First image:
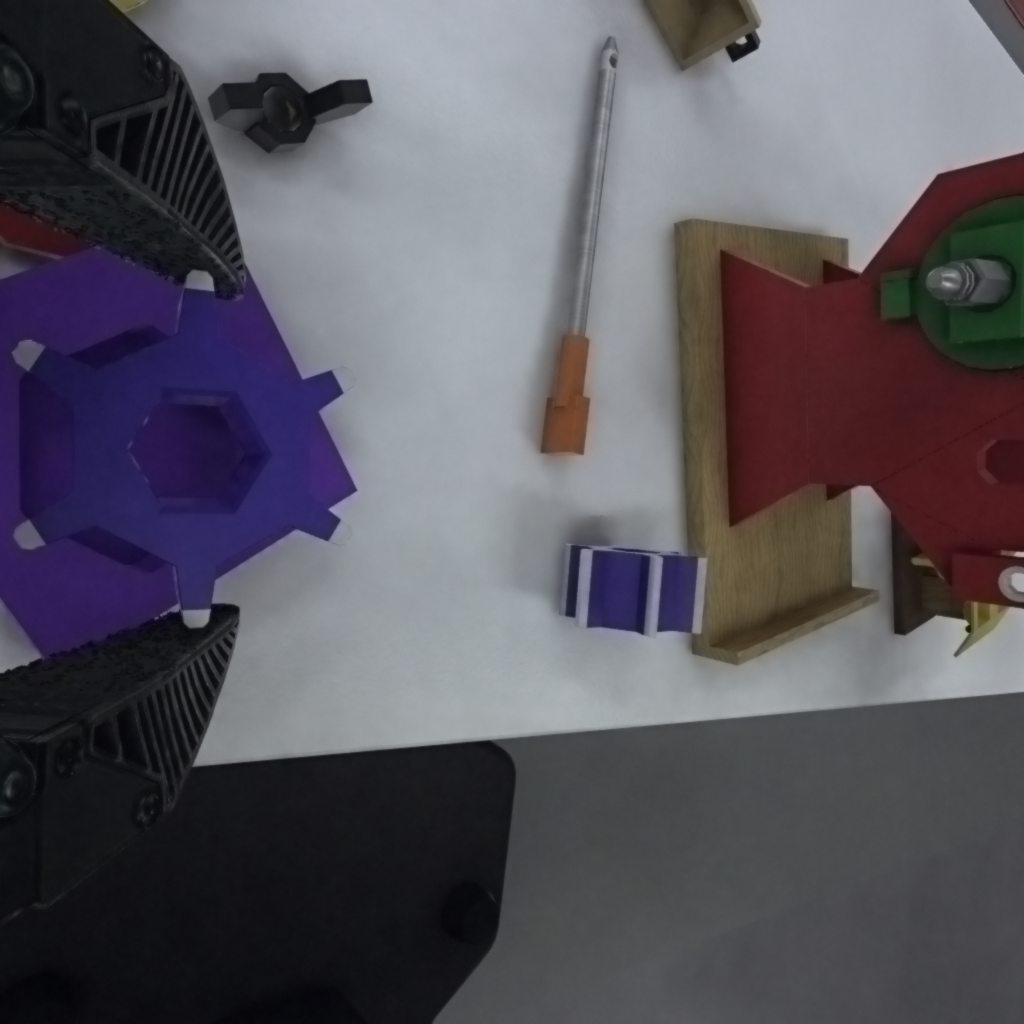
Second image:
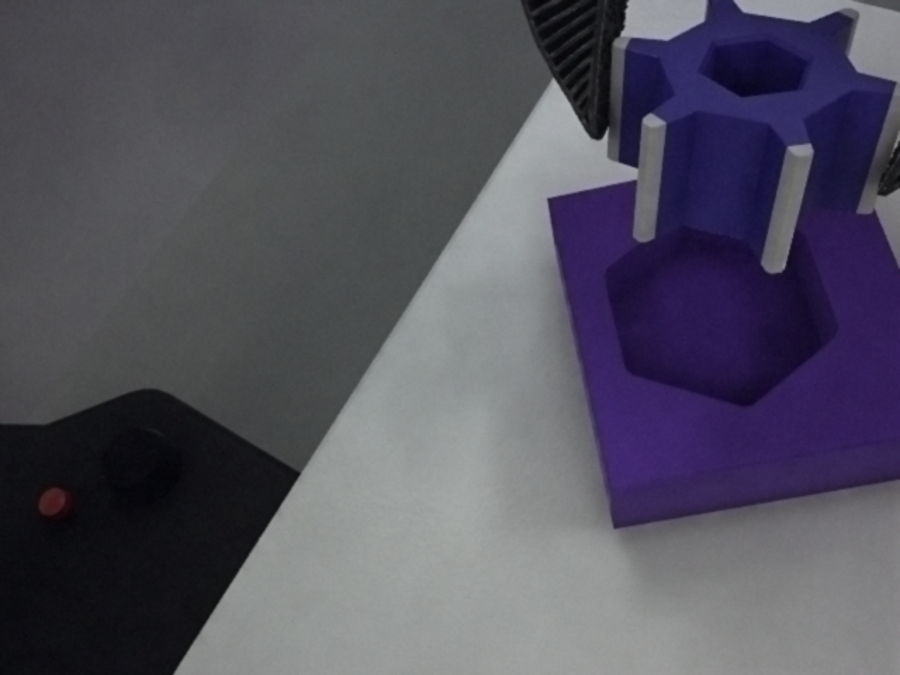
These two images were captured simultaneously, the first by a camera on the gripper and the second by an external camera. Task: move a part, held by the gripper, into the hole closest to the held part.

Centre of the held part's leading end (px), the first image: (188, 451)
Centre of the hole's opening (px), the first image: (147, 450)
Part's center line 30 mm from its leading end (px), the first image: (195, 451)
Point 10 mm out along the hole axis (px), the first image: (156, 450)
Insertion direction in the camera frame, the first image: [-0.63, -0.07, 0.77]
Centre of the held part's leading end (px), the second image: (734, 181)
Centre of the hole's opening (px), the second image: (716, 300)
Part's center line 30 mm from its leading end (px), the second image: (751, 87)
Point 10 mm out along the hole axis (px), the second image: (718, 285)
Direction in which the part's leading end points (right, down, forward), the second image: [0.08, 0.65, 0.75]
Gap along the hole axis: 57 mm
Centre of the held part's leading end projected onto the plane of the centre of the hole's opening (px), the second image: (721, 286)
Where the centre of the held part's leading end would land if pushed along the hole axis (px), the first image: (127, 450)
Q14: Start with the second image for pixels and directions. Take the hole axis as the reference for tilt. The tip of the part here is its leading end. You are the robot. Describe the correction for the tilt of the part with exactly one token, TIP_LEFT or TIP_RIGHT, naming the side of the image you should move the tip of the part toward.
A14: TIP_RIGHT
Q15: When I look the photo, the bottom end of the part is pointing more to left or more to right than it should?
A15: left
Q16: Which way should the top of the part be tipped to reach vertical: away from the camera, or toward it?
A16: toward
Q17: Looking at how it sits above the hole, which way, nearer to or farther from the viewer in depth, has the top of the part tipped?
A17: Away from the viewer
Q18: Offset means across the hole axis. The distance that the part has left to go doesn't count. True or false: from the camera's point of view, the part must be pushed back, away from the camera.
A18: False
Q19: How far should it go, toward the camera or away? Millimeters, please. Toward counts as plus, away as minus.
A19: +6 mm
